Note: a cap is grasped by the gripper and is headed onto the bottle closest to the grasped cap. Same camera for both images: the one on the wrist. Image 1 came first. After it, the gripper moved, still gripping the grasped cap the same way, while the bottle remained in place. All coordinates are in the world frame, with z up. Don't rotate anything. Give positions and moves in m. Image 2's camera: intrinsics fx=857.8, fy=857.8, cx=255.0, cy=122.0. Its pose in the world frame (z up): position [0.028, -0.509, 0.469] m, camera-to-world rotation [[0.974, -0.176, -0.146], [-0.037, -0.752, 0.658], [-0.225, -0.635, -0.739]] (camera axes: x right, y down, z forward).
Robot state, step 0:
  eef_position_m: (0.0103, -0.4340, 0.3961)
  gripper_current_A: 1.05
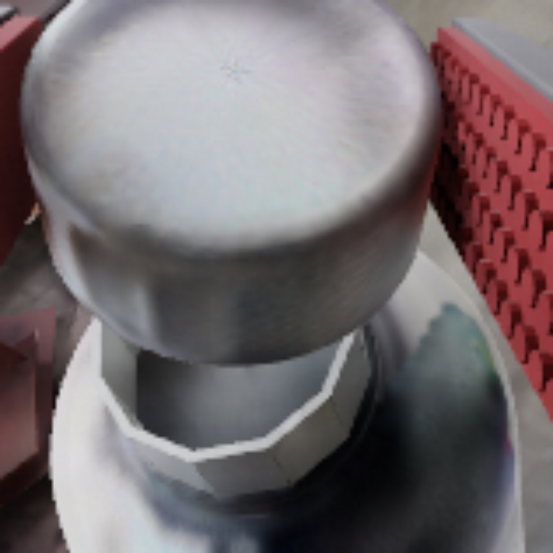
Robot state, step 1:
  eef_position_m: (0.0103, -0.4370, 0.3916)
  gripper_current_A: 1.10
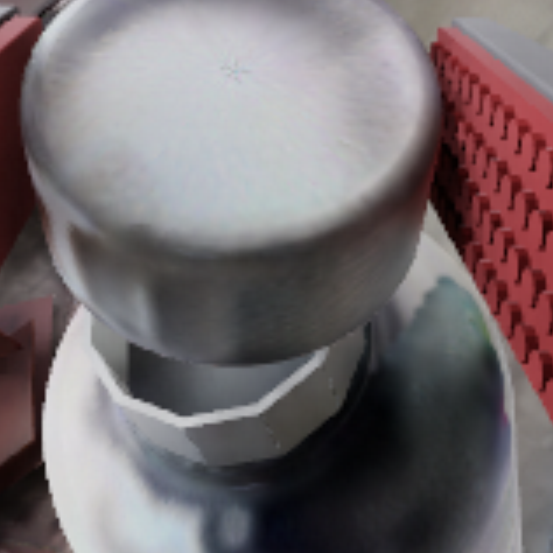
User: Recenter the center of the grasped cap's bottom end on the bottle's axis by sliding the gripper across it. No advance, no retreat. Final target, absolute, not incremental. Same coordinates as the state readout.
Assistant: (0.0008, -0.4364, 0.3916)

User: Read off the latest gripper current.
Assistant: 1.10 A

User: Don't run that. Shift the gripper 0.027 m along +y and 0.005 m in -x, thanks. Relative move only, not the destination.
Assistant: (-0.0050, 0.0270, 0.0000)

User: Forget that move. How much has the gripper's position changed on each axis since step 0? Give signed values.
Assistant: (0.0000, -0.0030, -0.0045)
